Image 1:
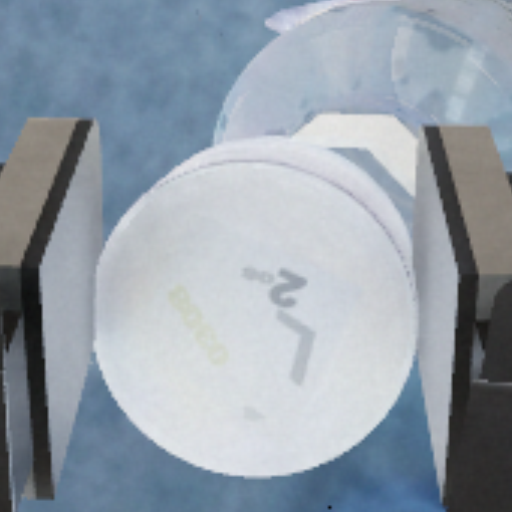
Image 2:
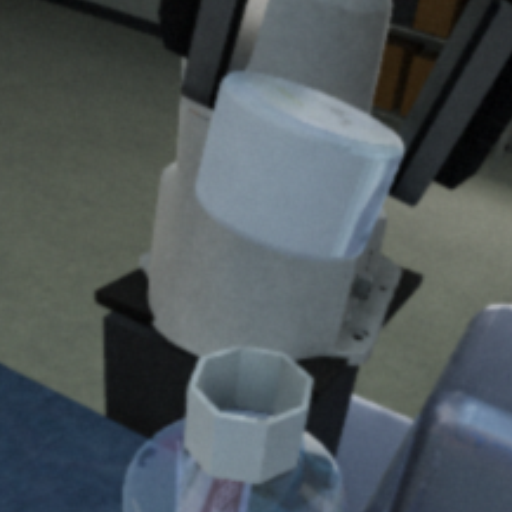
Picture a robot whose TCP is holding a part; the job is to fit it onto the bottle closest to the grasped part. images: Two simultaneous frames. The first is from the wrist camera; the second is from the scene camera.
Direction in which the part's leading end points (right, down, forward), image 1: [0.07, -0.06, 1.00]
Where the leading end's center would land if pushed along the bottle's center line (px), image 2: [258, 375]
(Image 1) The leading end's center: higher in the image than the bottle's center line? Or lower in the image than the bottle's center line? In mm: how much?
2.6 mm higher
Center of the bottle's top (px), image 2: [252, 381]
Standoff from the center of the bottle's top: 36.9 mm
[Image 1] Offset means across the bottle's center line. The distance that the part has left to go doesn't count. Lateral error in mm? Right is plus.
0.9 mm
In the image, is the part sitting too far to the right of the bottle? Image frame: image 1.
Yes
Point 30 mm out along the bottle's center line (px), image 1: [277, 287]
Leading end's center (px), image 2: [281, 220]
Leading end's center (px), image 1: [270, 281]
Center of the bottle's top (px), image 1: [330, 229]
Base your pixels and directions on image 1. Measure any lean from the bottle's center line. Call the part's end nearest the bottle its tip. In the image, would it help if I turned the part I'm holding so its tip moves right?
Yes
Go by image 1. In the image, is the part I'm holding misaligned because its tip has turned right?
No
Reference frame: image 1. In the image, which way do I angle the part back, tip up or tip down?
Tip up
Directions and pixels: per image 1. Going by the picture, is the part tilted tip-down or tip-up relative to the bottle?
tip-down
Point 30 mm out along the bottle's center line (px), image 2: [269, 258]
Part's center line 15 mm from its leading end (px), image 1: [257, 309]
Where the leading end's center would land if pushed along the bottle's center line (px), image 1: [337, 210]
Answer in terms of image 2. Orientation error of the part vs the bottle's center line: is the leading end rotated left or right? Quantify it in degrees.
9 deg left
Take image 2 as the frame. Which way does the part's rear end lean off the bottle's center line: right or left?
Right
